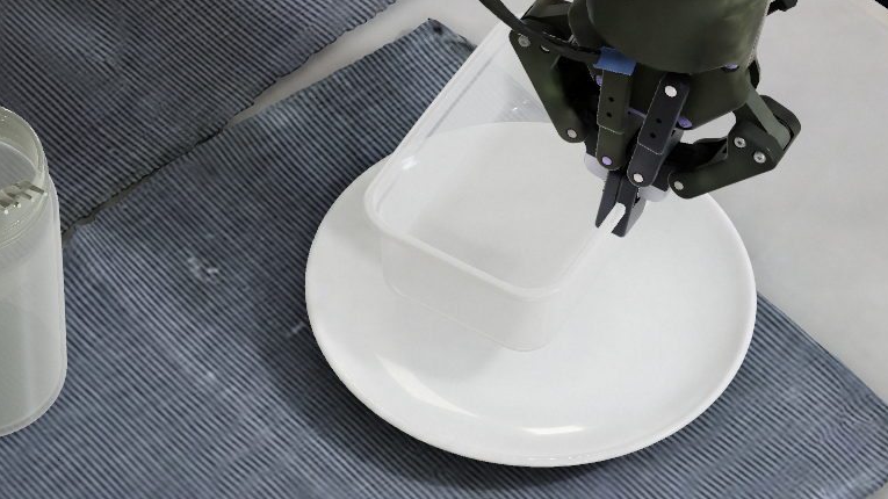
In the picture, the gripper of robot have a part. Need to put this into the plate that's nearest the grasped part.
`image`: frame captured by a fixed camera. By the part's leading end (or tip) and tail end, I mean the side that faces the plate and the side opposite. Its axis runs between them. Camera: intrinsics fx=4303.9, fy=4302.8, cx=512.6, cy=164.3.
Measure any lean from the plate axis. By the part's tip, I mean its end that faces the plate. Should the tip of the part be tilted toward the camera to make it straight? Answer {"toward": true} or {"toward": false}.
{"toward": false}
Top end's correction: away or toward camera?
toward
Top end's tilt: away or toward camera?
away
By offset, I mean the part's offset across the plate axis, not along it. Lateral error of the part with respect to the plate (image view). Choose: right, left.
Left
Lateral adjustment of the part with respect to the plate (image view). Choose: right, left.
Right
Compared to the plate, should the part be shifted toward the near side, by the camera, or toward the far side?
Toward the near side, 27 mm.
